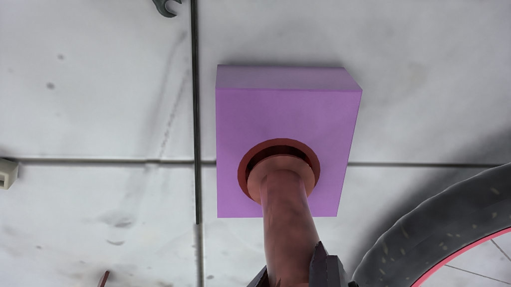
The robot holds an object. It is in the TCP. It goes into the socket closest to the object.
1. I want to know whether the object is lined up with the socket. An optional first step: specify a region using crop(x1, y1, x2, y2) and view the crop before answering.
crop(210, 97, 400, 287)
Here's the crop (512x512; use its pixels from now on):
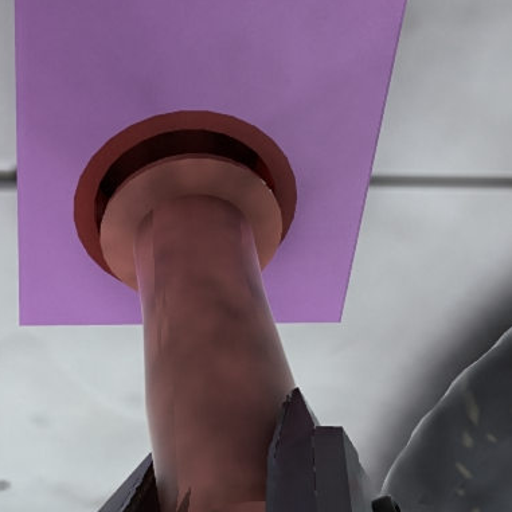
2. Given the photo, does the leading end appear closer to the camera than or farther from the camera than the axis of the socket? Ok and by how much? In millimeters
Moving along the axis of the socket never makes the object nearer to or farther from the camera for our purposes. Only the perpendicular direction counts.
3.3 mm farther
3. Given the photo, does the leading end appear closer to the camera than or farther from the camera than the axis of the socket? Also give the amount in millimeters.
3.3 mm farther
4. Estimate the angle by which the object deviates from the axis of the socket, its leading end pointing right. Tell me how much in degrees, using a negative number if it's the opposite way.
0.8
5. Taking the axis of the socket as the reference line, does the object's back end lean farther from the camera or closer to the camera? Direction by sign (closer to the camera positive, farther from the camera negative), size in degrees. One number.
-1.2
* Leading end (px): (189, 226)
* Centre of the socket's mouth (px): (185, 207)
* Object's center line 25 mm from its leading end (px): (202, 297)
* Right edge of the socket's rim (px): (276, 189)
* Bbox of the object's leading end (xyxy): [101, 152, 277, 293]
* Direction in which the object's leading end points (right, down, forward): [-0.05, -0.53, 0.85]
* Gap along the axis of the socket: 3.2 mm
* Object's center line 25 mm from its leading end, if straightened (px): (203, 295)
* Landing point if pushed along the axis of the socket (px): (188, 218)
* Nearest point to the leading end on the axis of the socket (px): (187, 215)
